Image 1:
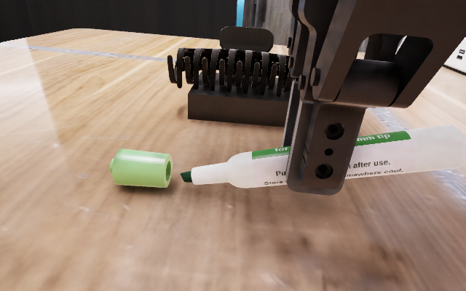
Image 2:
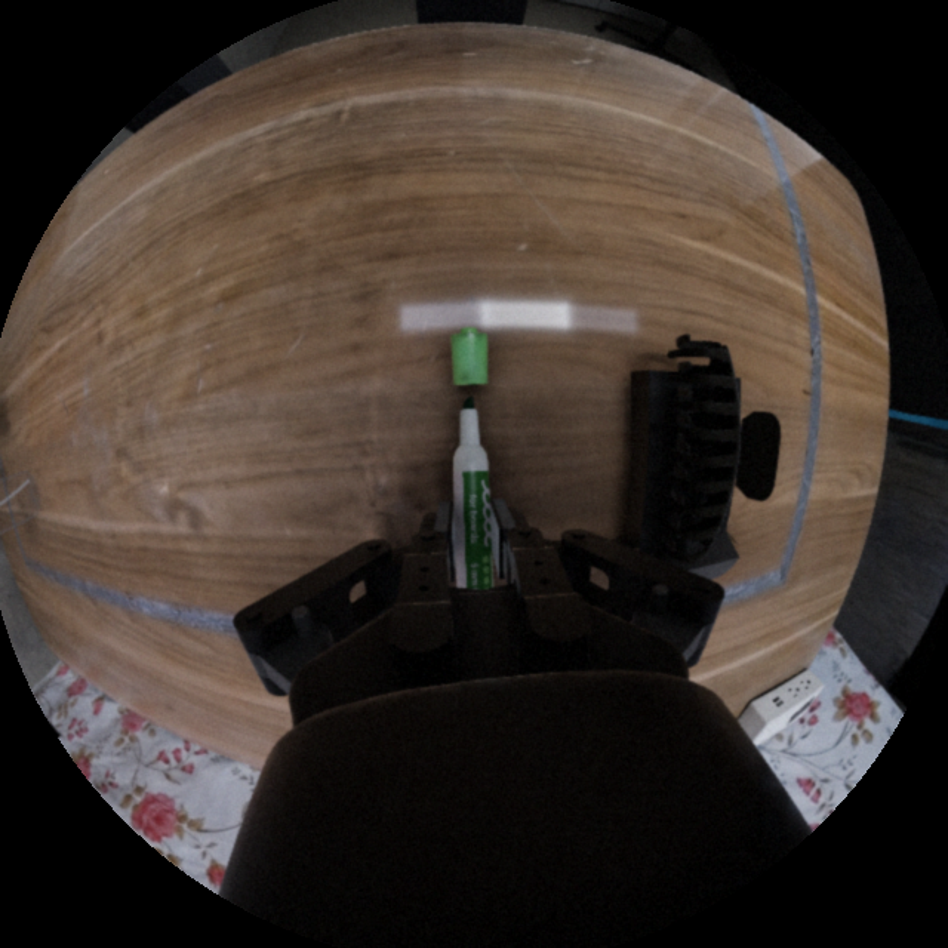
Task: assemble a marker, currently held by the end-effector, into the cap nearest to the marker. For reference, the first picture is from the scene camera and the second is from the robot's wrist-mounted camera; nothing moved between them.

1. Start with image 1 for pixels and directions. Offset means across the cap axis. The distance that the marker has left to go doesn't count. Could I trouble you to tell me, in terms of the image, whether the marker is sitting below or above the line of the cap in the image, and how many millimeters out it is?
Below, 1.9 mm
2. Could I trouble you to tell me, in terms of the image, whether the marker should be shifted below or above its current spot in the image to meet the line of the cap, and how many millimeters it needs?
Above, 1.9 mm
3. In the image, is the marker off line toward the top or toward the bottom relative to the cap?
Toward the bottom
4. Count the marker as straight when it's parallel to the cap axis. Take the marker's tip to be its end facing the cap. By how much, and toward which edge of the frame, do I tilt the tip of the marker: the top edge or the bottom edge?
11.4° toward the top edge
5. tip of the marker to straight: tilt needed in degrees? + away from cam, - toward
-8.0°
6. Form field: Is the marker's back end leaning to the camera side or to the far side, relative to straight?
The back end leans 8.0° to the camera side.
